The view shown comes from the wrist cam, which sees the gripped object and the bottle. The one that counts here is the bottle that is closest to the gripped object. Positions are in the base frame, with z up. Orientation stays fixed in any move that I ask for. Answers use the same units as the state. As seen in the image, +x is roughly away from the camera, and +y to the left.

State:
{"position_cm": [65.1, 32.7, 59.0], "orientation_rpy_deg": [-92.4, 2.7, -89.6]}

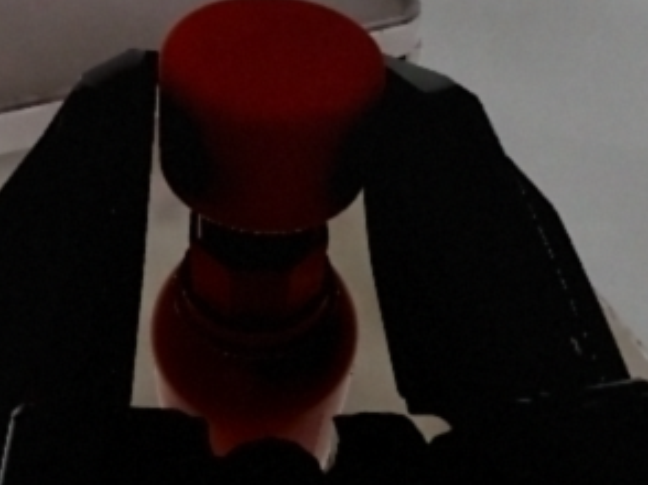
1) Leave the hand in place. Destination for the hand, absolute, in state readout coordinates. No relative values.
[65.1, 32.7, 59.0]
